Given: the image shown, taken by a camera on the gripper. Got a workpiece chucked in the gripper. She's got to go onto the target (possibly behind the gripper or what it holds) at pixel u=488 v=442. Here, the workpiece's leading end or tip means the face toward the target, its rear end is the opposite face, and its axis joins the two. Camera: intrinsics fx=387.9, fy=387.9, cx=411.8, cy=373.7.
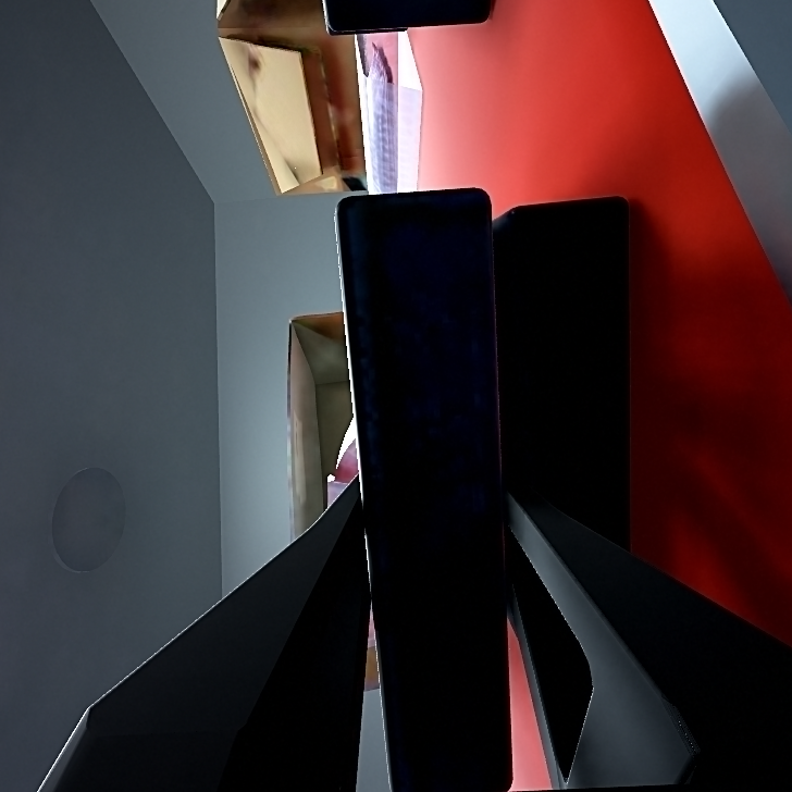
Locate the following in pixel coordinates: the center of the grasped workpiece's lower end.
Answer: (479, 470)

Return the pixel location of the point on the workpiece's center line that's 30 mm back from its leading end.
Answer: (387, 477)

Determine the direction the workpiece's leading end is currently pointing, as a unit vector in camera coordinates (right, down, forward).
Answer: [1.00, -0.07, 0.01]

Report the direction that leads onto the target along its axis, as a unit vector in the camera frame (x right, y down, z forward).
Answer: [0.99, -0.14, 0.09]

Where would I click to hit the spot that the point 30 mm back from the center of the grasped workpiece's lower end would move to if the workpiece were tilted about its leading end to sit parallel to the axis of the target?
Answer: (388, 486)

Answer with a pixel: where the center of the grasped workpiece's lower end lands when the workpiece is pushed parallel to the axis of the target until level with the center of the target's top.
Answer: (508, 465)

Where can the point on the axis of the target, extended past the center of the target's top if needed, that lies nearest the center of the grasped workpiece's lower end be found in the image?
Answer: (463, 447)

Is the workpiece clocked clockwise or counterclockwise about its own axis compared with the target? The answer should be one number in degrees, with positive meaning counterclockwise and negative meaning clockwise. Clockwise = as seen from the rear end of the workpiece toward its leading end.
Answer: 3

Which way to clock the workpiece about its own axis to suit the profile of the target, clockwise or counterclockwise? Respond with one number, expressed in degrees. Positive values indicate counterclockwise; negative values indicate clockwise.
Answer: -3

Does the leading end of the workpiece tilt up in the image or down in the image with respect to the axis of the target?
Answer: Down

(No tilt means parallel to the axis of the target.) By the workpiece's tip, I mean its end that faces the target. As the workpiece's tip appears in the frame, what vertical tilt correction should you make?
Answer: Tip tilted up

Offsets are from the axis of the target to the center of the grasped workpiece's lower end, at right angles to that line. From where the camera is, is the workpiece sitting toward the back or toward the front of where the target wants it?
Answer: front

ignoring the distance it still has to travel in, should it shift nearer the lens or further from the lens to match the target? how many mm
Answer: further from the lens, 18.4 mm

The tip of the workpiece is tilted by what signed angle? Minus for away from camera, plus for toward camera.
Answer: +4°

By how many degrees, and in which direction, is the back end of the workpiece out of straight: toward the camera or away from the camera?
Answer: 4°, away from the camera

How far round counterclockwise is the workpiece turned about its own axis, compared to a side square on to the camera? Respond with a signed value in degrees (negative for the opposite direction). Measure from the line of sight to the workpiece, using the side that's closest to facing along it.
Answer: -23
